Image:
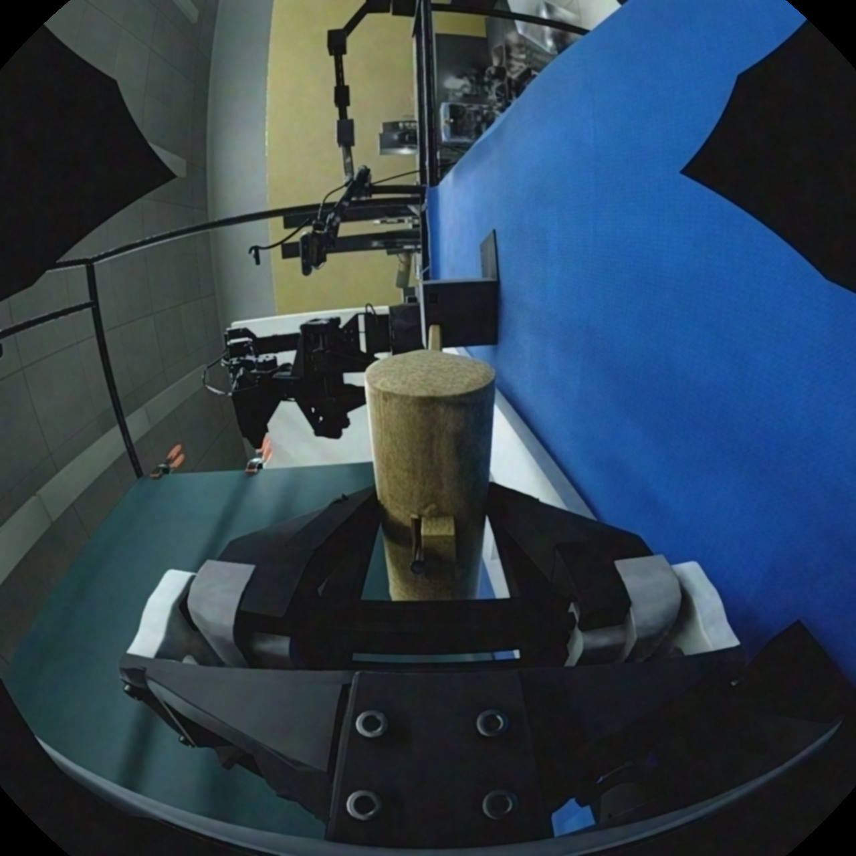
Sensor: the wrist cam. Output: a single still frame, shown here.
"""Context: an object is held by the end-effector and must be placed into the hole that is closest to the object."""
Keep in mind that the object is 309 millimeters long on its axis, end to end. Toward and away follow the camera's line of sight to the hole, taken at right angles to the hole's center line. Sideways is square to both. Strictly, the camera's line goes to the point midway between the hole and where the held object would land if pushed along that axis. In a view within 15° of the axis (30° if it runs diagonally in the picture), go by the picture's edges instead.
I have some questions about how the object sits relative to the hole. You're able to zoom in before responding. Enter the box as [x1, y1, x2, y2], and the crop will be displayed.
[390, 290, 490, 390]
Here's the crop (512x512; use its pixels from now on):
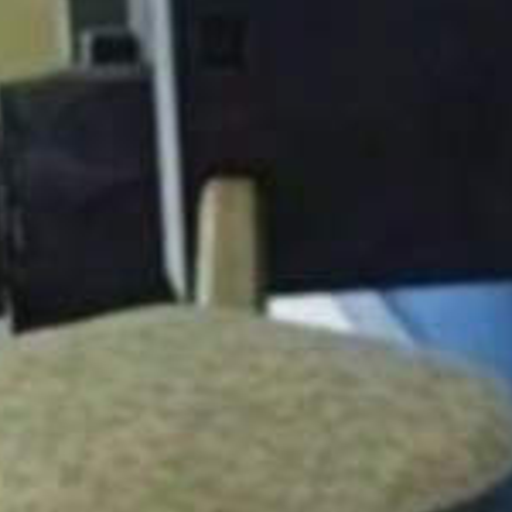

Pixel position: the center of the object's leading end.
[236, 216]

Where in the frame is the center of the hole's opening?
[234, 210]

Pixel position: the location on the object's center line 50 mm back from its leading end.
[236, 283]

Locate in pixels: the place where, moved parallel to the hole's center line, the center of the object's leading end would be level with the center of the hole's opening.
[234, 214]

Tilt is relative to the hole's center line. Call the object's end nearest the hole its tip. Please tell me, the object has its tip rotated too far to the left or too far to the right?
Too far to the right.

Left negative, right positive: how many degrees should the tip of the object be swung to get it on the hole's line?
-7°
